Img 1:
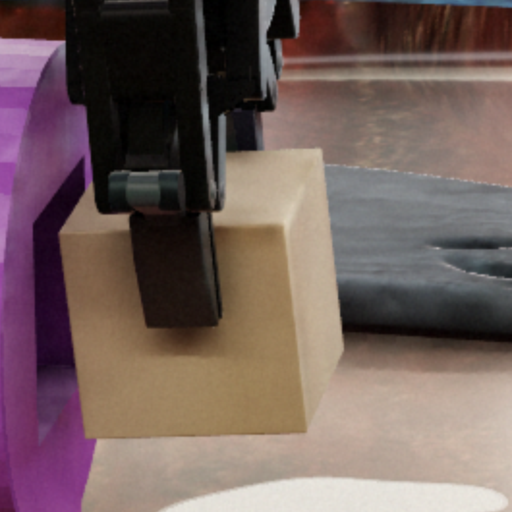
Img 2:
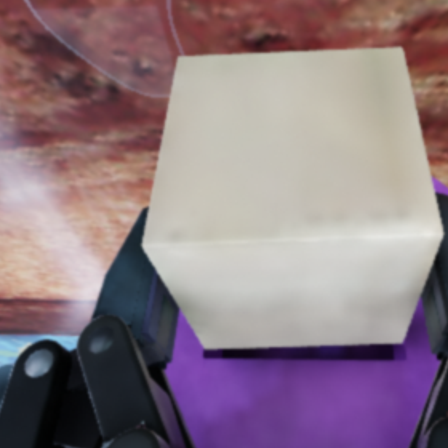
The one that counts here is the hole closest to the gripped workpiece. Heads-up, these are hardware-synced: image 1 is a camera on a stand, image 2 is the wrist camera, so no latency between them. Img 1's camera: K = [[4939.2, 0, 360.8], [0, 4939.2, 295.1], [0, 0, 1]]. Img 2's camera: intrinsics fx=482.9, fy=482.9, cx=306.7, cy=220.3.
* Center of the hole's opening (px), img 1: (61, 298)
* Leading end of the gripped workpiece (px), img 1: (95, 296)
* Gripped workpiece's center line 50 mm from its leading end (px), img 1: (276, 290)
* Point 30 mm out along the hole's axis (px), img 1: (170, 304)
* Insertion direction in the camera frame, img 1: [-0.99, -0.05, 0.15]
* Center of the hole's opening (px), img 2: (305, 274)
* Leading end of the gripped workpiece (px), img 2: (301, 260)
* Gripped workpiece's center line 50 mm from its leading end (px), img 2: (293, 161)
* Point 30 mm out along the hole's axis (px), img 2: (302, 219)
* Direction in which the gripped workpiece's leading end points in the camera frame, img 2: [0.03, 0.56, 0.83]
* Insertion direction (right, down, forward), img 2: [0.03, 0.63, 0.77]
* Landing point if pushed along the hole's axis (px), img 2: (302, 275)
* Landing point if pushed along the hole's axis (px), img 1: (62, 294)
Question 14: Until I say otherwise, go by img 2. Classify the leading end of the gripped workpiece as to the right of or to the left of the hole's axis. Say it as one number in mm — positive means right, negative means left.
-1.3
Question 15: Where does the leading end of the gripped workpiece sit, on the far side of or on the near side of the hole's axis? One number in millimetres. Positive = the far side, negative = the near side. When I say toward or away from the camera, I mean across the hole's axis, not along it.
-0.6
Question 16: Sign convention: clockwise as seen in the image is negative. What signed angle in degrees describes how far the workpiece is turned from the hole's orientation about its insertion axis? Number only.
3
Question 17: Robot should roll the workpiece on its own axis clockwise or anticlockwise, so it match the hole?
clockwise
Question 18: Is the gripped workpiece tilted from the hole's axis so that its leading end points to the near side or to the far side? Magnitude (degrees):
Far side, 5°
